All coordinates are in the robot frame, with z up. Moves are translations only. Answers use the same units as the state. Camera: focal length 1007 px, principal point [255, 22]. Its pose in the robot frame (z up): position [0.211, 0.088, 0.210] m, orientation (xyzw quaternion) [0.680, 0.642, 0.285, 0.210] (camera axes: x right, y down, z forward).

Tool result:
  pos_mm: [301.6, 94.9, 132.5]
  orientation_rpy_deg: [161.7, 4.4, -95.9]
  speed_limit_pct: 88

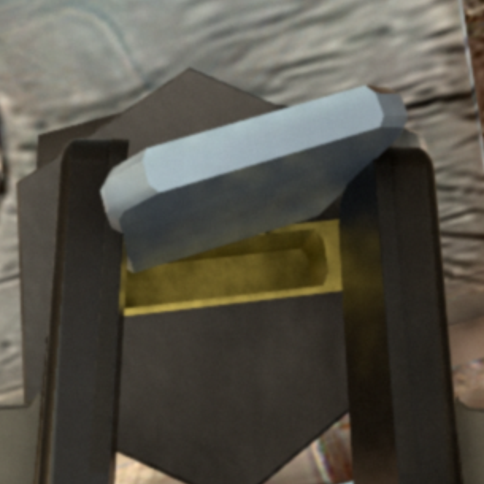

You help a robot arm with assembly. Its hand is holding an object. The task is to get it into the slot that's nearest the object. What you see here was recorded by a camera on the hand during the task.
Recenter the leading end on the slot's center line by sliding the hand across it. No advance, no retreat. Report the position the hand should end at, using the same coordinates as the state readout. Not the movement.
[303.8, 92.6, 137.1]
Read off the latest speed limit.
88%
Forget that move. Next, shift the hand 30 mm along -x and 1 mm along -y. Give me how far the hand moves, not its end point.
[-30.0, -1.0, 0.0]
